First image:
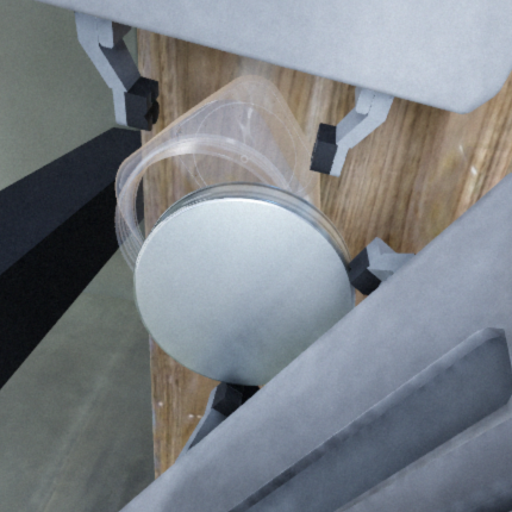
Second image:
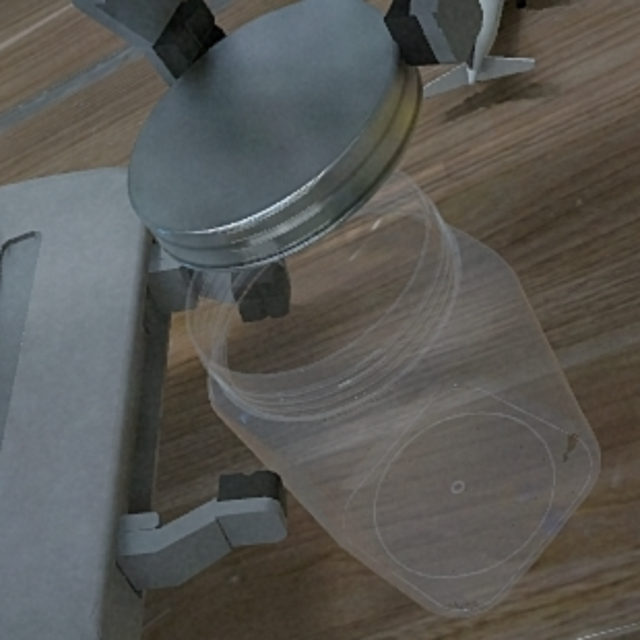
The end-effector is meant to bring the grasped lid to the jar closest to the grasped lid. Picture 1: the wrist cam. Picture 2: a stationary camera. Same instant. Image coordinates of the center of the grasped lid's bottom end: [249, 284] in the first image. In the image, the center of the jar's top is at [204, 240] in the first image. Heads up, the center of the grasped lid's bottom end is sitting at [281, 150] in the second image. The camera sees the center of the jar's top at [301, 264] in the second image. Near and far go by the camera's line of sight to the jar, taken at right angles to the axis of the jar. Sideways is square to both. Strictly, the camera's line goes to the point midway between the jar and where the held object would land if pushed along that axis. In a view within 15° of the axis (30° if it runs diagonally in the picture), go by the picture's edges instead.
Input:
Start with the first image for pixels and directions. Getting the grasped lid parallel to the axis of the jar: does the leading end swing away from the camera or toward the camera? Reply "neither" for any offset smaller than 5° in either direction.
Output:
neither
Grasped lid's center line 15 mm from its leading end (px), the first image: [244, 304]
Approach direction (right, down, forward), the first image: [0.02, -0.54, 0.84]
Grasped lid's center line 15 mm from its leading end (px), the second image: [253, 110]
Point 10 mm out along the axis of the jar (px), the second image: [285, 240]
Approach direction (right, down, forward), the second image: [0.46, 0.49, 0.74]
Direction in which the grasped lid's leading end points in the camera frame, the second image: [0.48, 0.48, 0.73]
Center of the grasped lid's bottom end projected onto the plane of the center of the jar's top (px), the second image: [314, 202]
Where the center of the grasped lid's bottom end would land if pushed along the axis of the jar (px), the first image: [254, 260]

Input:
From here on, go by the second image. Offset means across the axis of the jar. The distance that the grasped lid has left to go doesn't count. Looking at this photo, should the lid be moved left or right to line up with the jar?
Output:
It should be moved left.

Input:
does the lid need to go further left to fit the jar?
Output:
yes

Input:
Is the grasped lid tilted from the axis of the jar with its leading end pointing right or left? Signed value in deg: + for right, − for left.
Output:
1.3
